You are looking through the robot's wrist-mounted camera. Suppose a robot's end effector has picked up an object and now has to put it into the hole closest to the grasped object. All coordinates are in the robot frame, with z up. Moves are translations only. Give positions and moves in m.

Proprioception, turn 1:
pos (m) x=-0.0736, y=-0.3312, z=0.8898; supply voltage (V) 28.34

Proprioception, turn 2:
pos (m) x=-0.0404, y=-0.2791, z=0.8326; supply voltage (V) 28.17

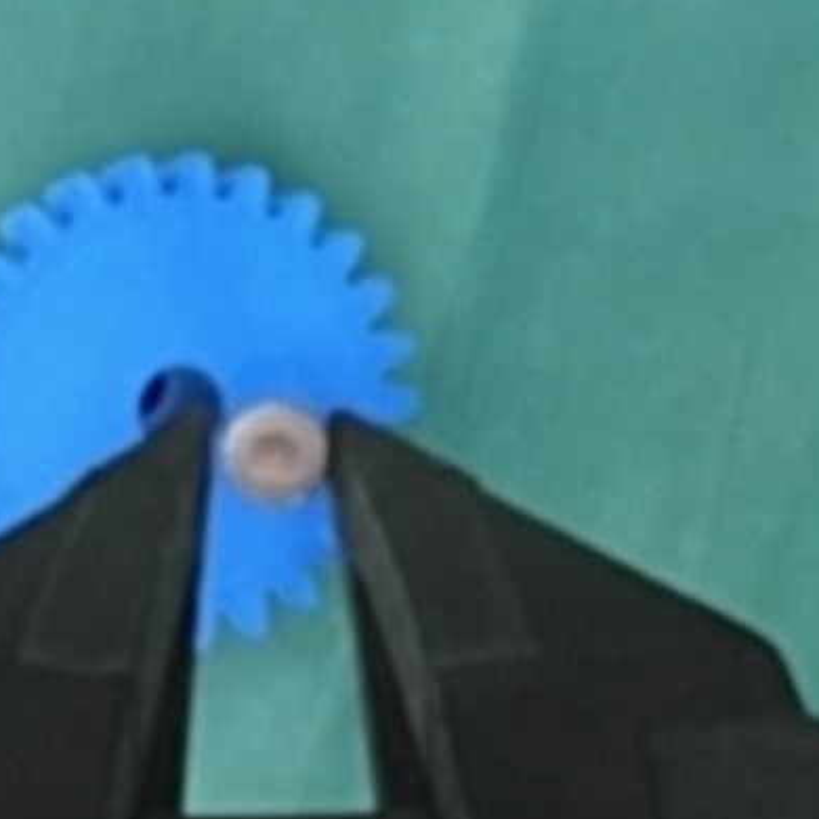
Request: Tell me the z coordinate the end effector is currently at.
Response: 0.8326
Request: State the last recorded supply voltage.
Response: 28.17 V
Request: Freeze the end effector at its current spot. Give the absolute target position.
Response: x=-0.0404, y=-0.2791, z=0.8326
